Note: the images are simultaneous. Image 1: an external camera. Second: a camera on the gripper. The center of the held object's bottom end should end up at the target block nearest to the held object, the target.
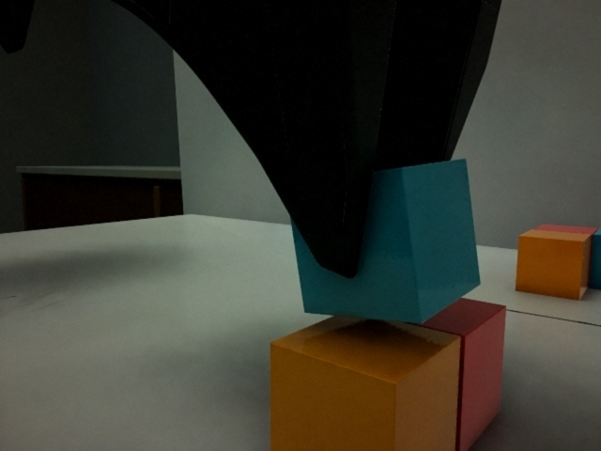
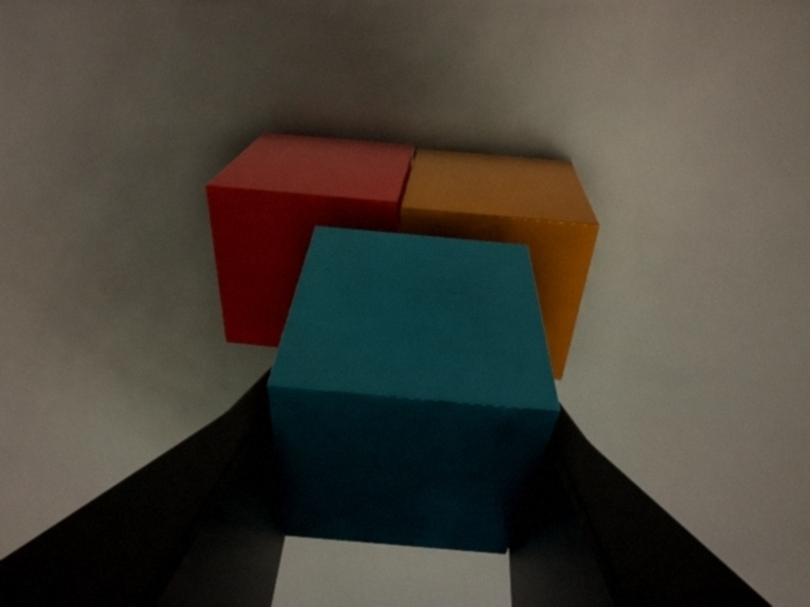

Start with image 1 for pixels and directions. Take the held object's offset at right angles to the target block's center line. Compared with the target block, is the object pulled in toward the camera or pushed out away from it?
Pushed out

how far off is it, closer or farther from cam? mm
farther, 14 mm

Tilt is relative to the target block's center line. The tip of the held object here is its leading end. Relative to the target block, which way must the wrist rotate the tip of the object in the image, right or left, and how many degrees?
Left, 8.9 degrees

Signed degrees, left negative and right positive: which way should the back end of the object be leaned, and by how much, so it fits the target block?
+8.9°

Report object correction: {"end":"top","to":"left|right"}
{"end":"top","to":"right"}

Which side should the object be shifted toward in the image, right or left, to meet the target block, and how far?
Left, 7 mm

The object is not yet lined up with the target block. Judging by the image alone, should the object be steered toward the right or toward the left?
Toward the left

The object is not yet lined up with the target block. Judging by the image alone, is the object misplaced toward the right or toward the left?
Toward the right
